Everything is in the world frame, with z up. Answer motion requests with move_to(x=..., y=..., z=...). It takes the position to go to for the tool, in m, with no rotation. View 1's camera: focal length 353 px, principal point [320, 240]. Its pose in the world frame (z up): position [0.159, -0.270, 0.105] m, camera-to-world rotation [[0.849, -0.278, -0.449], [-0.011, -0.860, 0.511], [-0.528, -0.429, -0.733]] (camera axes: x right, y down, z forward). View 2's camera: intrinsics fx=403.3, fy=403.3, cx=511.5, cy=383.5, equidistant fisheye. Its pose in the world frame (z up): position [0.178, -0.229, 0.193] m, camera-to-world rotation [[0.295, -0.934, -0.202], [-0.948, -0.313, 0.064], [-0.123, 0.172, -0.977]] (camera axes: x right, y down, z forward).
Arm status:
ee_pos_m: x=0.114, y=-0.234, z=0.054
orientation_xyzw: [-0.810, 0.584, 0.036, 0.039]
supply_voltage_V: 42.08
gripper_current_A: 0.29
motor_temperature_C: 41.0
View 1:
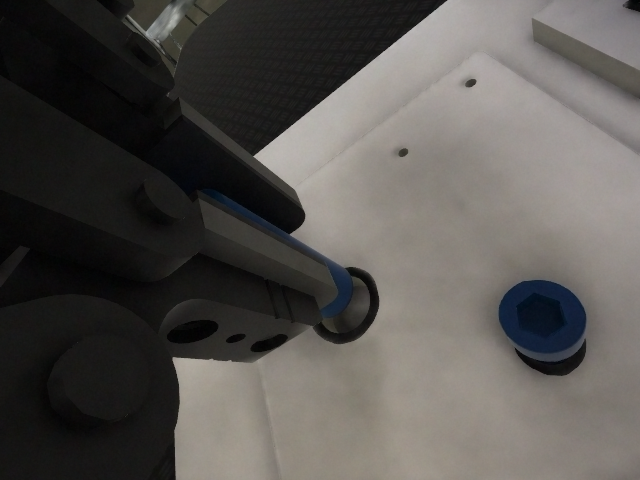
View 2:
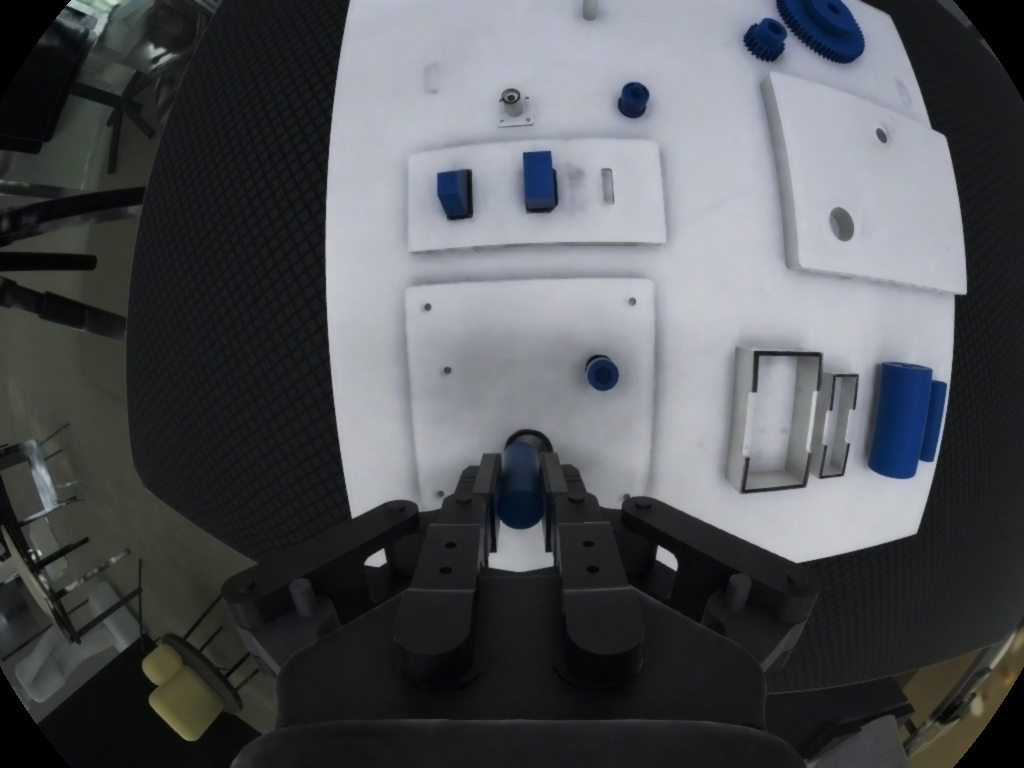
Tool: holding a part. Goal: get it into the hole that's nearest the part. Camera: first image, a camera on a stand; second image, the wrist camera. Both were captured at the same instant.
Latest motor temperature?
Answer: 41.0 C
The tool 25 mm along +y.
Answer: move_to(x=0.114, y=-0.209, z=0.054)
